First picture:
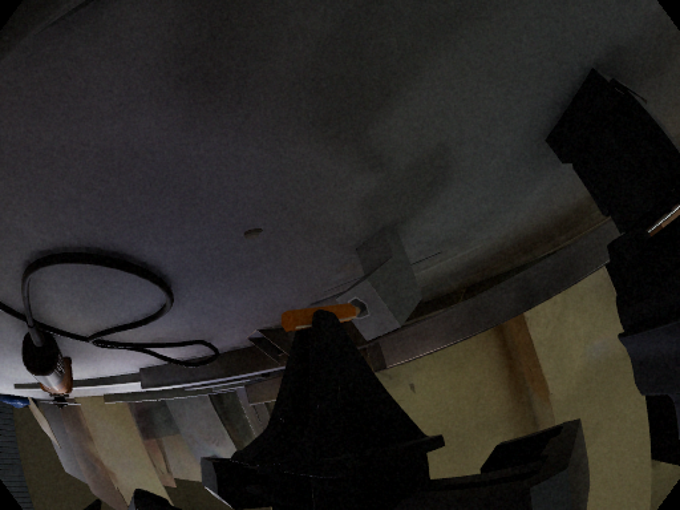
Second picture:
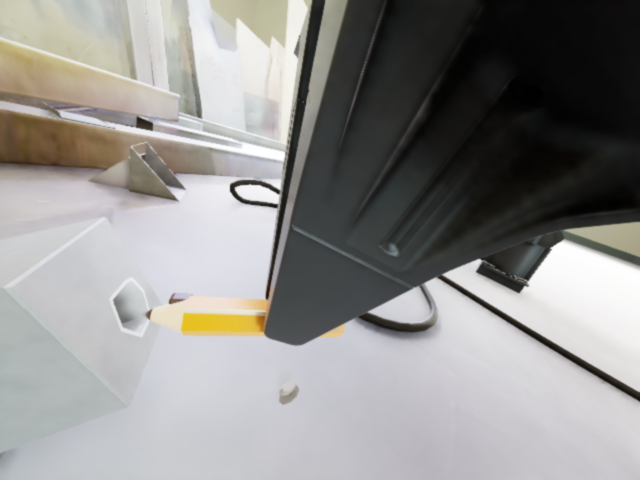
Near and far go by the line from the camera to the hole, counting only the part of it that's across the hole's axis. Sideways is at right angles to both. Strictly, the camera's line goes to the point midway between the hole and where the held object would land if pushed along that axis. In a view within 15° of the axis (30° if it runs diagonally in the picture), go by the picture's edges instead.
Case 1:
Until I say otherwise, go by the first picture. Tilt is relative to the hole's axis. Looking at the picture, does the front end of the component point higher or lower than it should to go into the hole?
lower

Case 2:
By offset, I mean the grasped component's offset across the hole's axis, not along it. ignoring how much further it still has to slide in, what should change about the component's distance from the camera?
make it farther

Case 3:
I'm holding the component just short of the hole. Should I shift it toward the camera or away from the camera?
I should shift it away from the camera.
